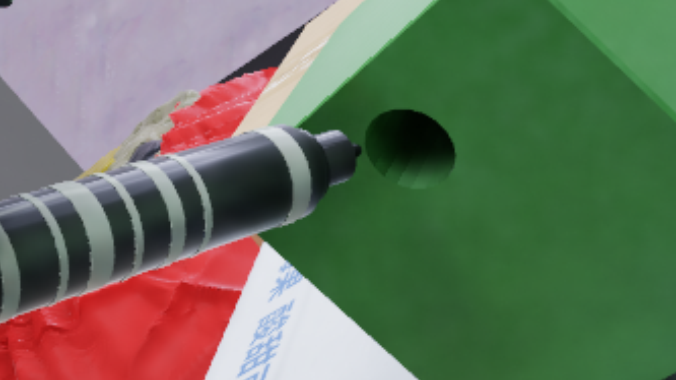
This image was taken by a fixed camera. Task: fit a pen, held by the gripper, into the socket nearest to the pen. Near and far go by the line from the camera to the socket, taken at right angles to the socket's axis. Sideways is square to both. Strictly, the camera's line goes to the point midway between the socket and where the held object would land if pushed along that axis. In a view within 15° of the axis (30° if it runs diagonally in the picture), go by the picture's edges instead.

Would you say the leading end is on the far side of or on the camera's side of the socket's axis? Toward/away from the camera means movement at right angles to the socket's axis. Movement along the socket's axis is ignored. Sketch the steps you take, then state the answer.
Leading end at [359, 149], socket at [409, 149]
Gap along the axis ≈ 9.3 mm
Pushed straight in, it lands at [380, 113]
Its miss has a component of 17.3 px towards the camera
Scale that way ≈ 5.69 px/mm
Offset = 17.3 / 5.69 = 3.0 mm
Answer: camera's side
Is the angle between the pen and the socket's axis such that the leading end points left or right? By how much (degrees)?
right, 29 deg
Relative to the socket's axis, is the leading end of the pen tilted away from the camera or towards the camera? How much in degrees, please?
away, 1 deg
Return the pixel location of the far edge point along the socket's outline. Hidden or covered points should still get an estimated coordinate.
[390, 181]
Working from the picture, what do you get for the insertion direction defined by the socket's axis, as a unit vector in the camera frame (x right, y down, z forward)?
[0.37, -0.53, 0.77]
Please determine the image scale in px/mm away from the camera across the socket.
5.6
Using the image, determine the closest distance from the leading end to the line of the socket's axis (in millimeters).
6.7 mm
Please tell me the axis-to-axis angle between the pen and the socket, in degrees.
29 deg
